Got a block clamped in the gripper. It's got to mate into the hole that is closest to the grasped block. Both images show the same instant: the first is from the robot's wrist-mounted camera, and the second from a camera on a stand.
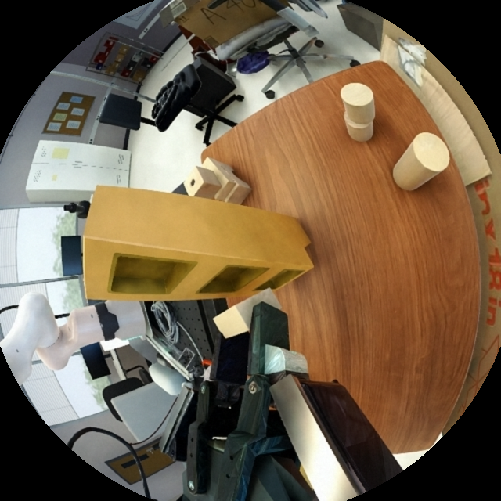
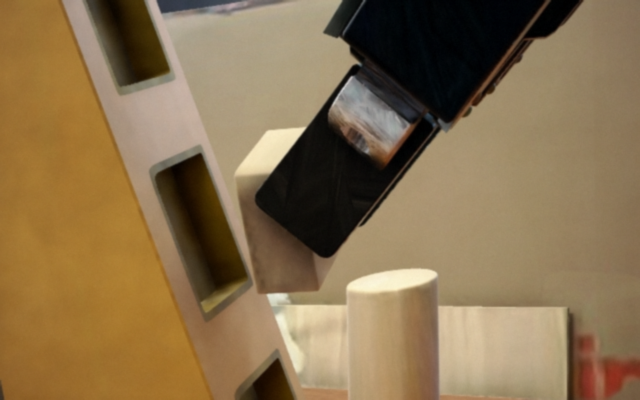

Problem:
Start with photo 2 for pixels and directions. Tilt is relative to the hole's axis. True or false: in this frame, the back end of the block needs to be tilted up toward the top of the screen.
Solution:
True
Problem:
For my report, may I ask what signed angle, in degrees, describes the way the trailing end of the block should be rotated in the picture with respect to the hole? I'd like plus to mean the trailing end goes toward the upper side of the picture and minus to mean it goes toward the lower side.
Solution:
+13°
